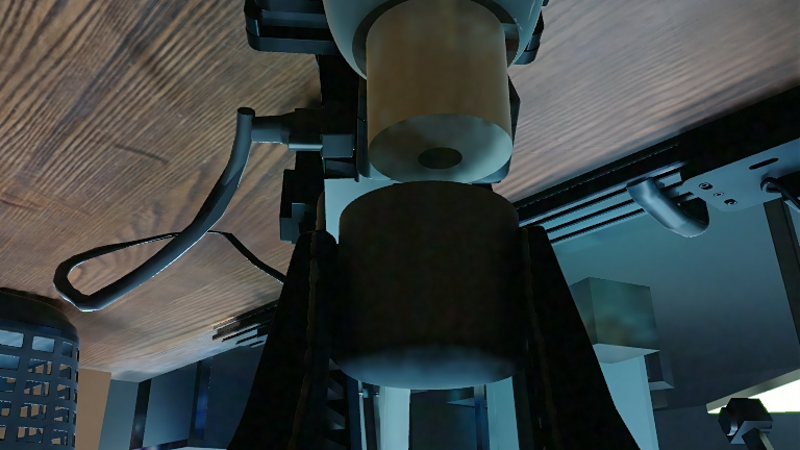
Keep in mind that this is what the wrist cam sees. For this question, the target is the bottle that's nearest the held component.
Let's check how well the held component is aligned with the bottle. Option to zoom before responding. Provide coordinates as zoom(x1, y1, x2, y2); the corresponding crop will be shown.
zoom(250, 60, 630, 440)
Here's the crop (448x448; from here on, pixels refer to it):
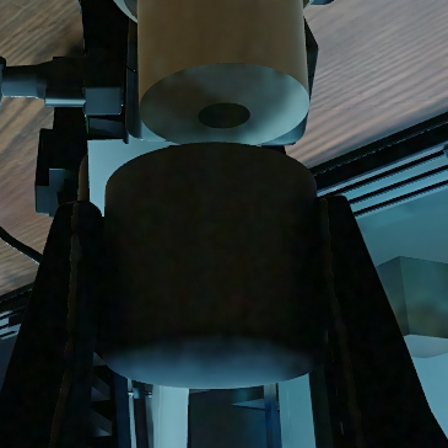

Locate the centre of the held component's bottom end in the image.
(210, 195)

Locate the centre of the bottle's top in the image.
(223, 115)

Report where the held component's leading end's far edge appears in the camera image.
(212, 236)

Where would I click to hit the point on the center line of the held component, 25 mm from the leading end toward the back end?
(214, 356)

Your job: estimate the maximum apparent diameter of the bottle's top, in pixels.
170 px

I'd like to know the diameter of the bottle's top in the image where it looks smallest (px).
84 px

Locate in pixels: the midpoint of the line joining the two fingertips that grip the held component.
(210, 217)

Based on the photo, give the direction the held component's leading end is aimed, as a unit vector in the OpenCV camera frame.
[0.00, -0.90, 0.44]

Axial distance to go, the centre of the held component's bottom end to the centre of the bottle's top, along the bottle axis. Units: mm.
11.2 mm

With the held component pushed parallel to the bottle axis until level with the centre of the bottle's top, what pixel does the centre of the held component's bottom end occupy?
(208, 130)

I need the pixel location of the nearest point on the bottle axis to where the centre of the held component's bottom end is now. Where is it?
(226, 182)

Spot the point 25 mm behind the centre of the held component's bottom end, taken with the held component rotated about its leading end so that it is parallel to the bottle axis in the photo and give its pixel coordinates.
(215, 358)

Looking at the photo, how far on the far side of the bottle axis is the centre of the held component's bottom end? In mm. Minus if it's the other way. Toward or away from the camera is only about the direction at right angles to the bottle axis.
+4.4

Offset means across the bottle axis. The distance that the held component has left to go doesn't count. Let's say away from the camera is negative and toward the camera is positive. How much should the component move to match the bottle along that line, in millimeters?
+4.4 mm

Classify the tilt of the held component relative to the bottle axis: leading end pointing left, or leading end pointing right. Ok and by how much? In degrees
0°

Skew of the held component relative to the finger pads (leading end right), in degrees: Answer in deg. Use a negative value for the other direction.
0

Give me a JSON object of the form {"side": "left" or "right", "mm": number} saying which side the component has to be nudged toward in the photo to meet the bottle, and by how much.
{"side": "right", "mm": 2.5}

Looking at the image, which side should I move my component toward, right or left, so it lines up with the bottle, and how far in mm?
Right, 2.5 mm

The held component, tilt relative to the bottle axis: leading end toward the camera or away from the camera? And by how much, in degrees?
away, 3°

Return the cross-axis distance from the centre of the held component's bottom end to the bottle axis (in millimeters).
5.1 mm
